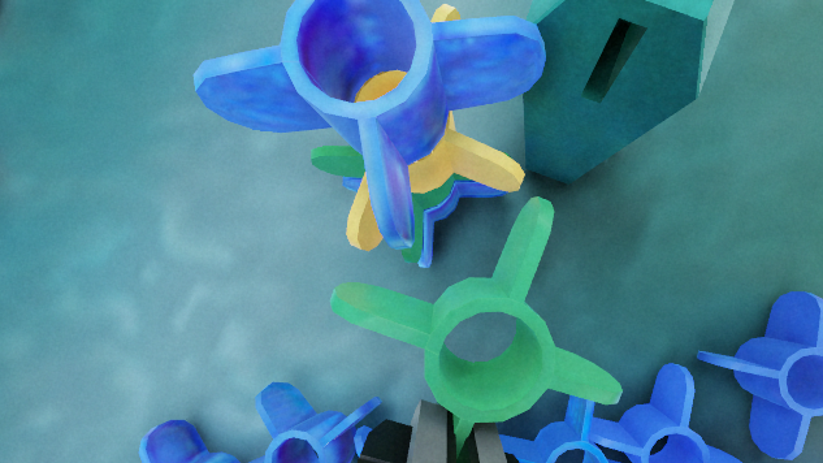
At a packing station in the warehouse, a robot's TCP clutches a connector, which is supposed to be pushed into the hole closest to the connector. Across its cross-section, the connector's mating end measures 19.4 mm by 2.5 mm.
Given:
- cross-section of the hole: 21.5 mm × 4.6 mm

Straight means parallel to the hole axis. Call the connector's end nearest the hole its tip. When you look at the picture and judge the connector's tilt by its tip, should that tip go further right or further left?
The tip should go further left.
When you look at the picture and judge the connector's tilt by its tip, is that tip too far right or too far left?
The tip is too far right.
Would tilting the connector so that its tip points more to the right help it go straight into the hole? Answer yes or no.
no
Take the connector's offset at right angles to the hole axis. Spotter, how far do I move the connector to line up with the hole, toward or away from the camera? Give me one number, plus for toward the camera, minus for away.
-2.2 mm
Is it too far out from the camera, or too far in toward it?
Too far in toward the camera, 2.2 mm.
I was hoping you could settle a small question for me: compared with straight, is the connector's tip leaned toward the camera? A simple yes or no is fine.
Yes
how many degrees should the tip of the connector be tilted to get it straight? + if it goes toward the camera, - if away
-7°
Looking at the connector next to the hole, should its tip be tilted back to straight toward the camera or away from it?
Its tip should be tilted back away from the camera.
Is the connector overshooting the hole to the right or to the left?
left
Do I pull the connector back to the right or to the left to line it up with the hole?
right
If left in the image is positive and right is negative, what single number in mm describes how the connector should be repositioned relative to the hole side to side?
-3.2 mm
